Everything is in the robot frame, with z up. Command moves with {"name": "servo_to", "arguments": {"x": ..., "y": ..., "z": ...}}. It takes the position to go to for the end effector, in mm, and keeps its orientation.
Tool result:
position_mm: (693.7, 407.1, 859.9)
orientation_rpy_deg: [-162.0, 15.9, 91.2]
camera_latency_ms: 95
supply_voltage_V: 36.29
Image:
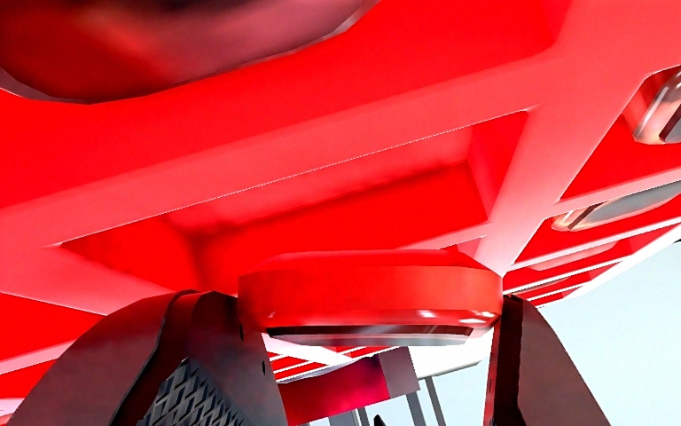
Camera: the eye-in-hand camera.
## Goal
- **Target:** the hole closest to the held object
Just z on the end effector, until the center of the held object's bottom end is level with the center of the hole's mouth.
{"name": "servo_to", "arguments": {"x": 693.7, "y": 407.1, "z": 852.8}}
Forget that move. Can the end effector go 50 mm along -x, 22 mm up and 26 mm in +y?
{"name": "servo_to", "arguments": {"x": 643.7, "y": 433.1, "z": 881.9}}
